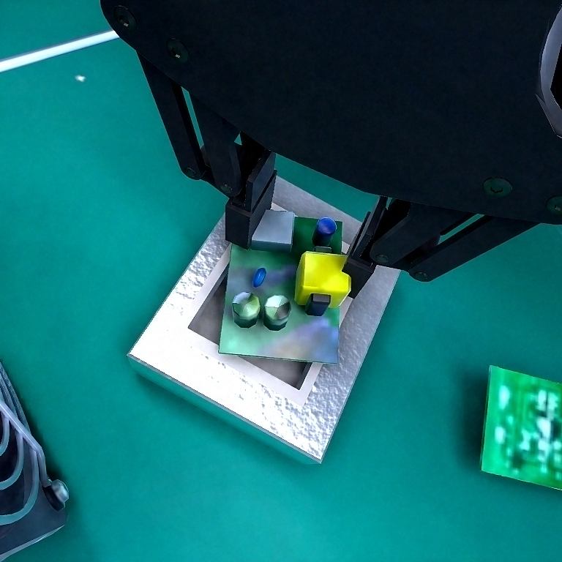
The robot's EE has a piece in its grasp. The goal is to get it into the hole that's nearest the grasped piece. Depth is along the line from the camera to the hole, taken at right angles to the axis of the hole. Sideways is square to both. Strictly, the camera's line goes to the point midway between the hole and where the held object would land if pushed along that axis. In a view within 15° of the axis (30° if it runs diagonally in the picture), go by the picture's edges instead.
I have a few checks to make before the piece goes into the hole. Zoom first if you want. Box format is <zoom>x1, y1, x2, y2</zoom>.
<zoom>140, 180, 430, 470</zoom>
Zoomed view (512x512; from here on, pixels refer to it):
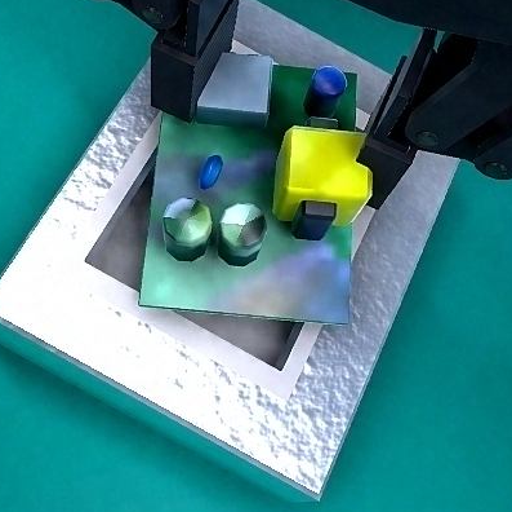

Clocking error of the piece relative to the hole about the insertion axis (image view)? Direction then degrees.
CCW 23 deg

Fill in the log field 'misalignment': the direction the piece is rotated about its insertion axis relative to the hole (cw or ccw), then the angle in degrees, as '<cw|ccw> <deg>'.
ccw 23

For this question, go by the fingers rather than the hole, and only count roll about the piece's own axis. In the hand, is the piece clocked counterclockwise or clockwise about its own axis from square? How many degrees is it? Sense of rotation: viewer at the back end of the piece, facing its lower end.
counterclockwise, 20 degrees

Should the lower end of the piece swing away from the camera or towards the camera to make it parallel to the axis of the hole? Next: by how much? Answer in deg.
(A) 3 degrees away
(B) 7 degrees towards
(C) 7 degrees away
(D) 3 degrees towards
B

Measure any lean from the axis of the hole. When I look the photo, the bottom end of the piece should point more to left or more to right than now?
left

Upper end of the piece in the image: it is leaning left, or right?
left

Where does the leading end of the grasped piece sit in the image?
[254, 184]

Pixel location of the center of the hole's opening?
[247, 198]

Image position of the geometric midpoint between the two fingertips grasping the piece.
[283, 114]

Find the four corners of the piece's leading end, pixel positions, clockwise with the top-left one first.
[169, 56], [356, 76], [347, 326], [138, 307]

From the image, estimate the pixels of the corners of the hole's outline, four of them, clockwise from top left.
[217, 49], [388, 144], [281, 371], [83, 261]

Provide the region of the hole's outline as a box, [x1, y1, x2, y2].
[83, 49, 388, 371]

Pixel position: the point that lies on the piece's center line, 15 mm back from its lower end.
[261, 154]

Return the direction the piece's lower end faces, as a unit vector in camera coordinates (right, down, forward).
[-0.08, 0.33, 0.94]

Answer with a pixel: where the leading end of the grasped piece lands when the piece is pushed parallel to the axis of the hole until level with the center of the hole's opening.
[246, 198]

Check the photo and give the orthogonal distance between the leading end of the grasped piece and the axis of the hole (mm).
0.2 mm
